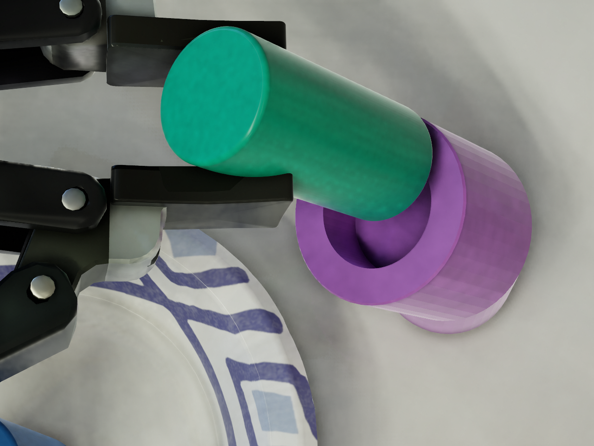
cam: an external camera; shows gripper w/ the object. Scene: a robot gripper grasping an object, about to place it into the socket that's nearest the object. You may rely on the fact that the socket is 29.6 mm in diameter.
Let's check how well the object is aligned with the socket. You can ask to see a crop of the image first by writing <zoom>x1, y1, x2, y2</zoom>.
<zoom>100, 0, 470, 370</zoom>
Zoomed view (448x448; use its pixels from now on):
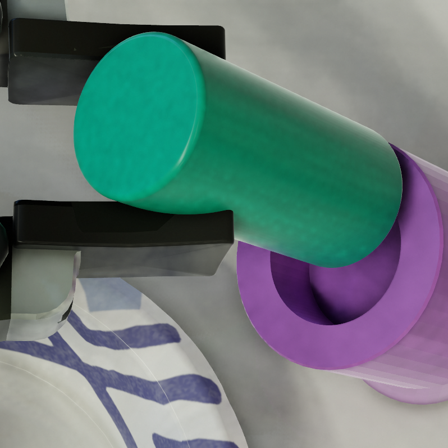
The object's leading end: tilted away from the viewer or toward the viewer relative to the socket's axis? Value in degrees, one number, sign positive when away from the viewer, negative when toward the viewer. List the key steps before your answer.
Leading end at x=341, y=196
50 mm back along its center line: x=176, y=131
If it were straight, that would be at x=190, y=135
The difference has a component of 15.2 px away from the viewer
At about 4.64 px/mm, that's 15.2 / 4.64 = 3.3 mm
Its back end leans asin(3.3 / 50) = 4° that way, so its leading end points toward the viewer
Answer: -4
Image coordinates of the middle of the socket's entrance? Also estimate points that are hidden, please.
x=333, y=250
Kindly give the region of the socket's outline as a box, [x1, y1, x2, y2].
[270, 176, 400, 324]
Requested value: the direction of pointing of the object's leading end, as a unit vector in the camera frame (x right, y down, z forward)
[0.61, 0.18, 0.77]
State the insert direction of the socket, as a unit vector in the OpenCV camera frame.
[0.56, 0.16, 0.81]
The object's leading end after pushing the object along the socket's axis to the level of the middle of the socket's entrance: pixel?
x=351, y=200
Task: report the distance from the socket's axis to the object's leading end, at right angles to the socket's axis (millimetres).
10.2 mm
